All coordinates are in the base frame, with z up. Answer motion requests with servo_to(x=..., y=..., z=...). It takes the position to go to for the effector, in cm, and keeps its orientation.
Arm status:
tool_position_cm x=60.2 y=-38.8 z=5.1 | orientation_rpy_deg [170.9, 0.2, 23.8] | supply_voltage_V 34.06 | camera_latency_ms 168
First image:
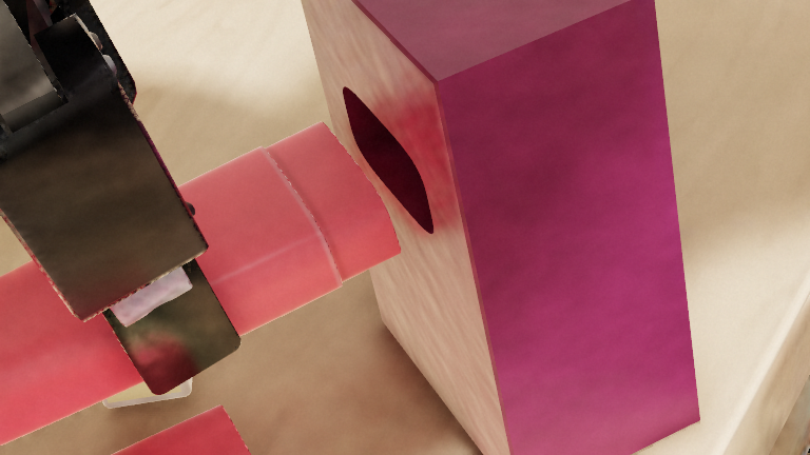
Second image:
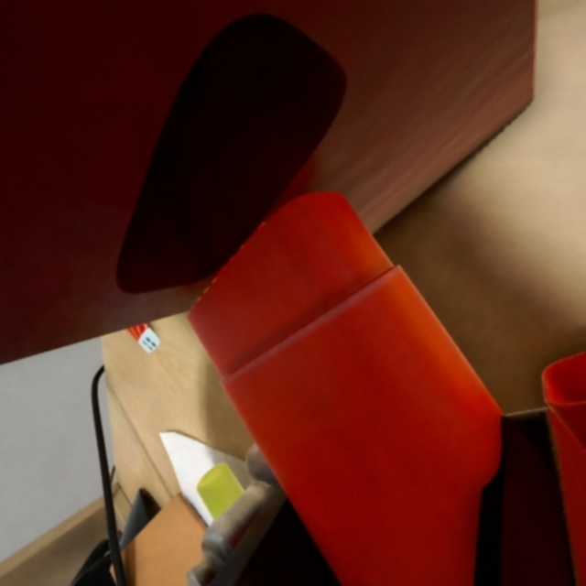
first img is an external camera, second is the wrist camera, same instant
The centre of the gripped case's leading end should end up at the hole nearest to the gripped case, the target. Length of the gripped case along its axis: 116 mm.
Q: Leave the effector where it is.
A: servo_to(x=60.2, y=-38.8, z=5.1)
